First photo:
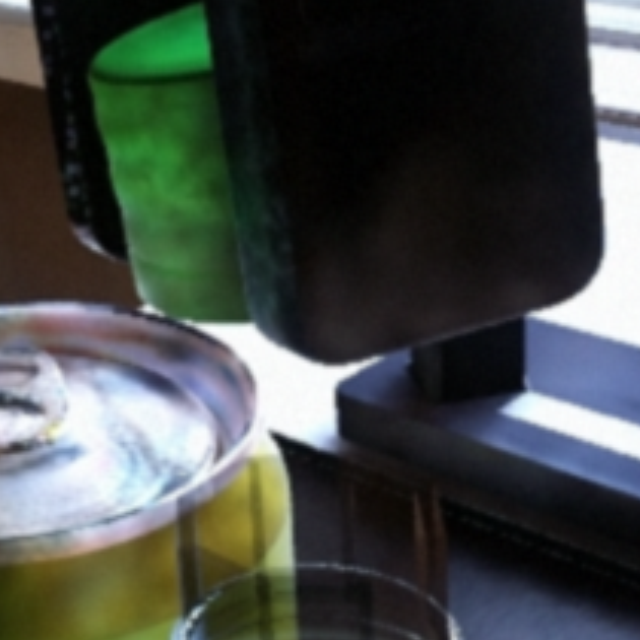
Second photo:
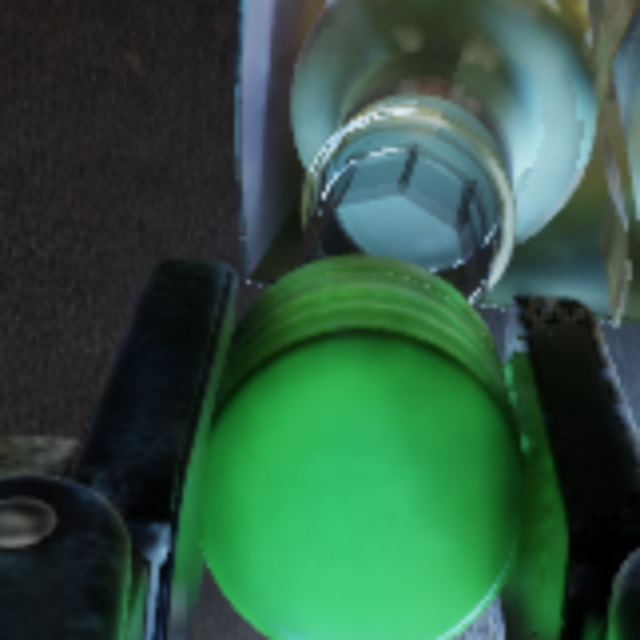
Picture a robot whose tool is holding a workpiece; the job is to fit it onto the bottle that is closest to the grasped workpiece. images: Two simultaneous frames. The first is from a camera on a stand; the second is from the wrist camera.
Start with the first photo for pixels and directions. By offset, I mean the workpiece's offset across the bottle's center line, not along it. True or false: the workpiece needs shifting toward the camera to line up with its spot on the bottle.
True
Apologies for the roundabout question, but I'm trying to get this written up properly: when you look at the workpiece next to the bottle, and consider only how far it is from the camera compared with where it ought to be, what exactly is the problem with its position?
It's too far from the camera
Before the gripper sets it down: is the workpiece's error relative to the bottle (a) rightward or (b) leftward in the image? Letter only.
a
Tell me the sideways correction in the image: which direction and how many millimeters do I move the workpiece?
Left, 1.7 mm
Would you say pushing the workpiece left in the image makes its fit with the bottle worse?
No
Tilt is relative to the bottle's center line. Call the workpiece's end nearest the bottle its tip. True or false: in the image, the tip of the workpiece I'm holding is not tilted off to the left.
True
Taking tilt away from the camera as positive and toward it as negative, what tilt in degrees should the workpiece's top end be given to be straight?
-5°
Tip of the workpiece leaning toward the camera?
Yes
